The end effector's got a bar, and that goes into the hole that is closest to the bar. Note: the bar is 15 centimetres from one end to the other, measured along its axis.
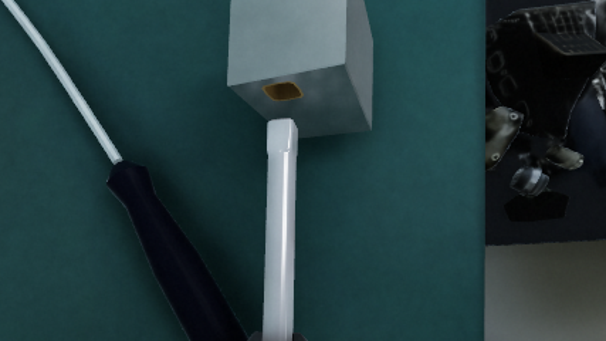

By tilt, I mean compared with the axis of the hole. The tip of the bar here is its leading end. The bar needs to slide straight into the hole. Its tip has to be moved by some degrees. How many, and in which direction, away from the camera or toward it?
4 degrees, toward the camera.
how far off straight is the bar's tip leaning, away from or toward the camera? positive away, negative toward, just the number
+4°
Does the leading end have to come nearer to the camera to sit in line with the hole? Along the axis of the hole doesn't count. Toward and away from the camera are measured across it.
Yes
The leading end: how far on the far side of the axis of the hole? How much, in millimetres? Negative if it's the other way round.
8.2
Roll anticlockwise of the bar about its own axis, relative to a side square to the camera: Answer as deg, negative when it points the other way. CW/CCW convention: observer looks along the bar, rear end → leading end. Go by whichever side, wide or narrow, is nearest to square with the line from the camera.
16
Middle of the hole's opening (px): (283, 91)
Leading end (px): (282, 123)
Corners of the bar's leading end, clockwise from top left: (266, 118), (292, 115), (298, 127), (274, 130)
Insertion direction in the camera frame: [0.03, -1.00, 0.06]
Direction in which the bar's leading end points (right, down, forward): [0.02, -0.99, 0.13]
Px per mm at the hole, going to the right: 3.0
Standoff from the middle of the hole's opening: 7.6 mm
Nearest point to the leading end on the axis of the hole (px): (282, 113)
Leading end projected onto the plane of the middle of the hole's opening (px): (283, 102)
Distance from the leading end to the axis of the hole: 8.2 mm
